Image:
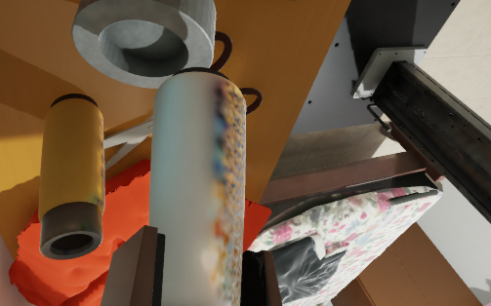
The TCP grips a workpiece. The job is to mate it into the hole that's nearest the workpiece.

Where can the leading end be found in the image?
(200, 88)
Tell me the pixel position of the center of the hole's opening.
(144, 51)
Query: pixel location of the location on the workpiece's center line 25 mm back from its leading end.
(198, 132)
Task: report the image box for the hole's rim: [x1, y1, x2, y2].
[98, 19, 188, 77]
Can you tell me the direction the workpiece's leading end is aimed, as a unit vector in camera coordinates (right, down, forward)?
[0.00, -0.81, 0.59]
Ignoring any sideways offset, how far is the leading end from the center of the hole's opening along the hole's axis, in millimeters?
21.3 mm
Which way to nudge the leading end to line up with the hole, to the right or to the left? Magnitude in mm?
30.0 mm left
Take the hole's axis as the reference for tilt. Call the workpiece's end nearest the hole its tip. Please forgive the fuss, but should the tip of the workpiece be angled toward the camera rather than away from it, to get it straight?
Yes
